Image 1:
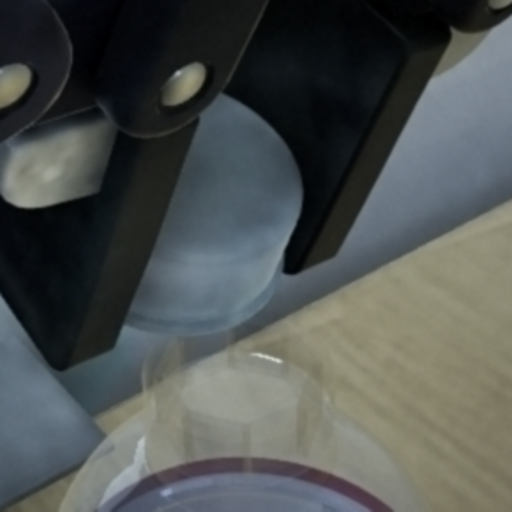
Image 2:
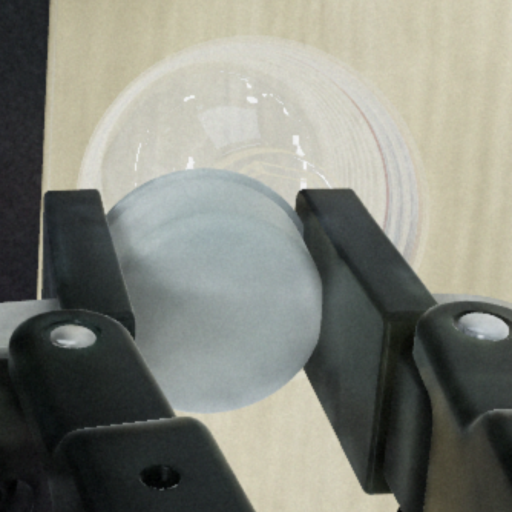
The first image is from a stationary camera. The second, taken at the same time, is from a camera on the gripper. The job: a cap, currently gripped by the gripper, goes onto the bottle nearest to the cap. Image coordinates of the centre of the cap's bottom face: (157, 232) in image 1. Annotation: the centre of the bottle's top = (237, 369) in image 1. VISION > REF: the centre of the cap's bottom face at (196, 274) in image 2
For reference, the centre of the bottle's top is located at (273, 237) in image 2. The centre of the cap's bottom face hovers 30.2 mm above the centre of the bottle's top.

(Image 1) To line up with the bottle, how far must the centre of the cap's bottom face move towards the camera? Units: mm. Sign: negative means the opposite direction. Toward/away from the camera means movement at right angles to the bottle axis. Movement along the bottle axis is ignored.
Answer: -8.8
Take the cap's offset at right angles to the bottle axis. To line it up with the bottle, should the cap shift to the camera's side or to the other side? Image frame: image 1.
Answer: the other side
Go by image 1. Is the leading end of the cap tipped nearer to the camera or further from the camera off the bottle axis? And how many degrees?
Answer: further, 11°
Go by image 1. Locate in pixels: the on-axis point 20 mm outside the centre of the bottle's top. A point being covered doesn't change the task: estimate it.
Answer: (232, 250)
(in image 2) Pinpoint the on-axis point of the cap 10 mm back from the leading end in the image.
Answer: (210, 311)
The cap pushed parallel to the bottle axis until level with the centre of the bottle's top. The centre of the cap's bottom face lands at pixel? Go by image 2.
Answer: (189, 248)
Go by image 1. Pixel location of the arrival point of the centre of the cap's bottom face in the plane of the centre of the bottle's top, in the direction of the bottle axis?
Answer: (171, 420)
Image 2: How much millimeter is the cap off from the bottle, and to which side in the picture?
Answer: 12.3 mm to the left
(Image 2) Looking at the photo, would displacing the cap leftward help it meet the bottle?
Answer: No
